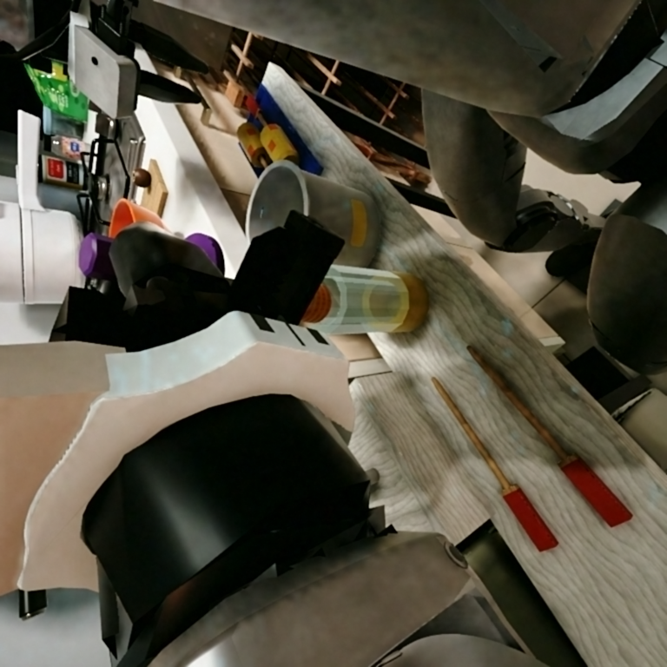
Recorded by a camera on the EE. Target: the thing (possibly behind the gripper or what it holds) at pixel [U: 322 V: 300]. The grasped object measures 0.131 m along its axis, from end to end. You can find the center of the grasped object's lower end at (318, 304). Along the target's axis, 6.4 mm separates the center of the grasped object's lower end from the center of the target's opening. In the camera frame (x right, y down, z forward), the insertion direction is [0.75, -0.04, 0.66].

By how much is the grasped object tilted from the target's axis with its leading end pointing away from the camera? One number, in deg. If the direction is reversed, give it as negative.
+10

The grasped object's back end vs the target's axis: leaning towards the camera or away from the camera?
Towards

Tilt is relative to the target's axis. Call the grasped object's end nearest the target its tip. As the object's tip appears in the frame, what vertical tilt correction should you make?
Tip tilted up

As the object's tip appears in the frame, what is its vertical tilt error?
Tip tilted down
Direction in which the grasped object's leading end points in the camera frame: [0.61, 0.07, 0.79]

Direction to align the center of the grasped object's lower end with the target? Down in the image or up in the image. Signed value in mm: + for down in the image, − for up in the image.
-3

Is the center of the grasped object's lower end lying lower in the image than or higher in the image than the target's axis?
Lower
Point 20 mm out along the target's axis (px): (298, 299)
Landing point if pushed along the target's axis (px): (326, 304)
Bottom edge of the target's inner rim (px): (322, 326)

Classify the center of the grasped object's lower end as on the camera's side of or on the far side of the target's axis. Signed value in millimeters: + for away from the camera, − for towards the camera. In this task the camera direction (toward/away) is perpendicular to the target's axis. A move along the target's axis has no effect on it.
-4

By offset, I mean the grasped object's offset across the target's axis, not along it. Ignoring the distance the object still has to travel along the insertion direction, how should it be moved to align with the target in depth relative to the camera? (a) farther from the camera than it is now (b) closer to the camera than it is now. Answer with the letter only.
a
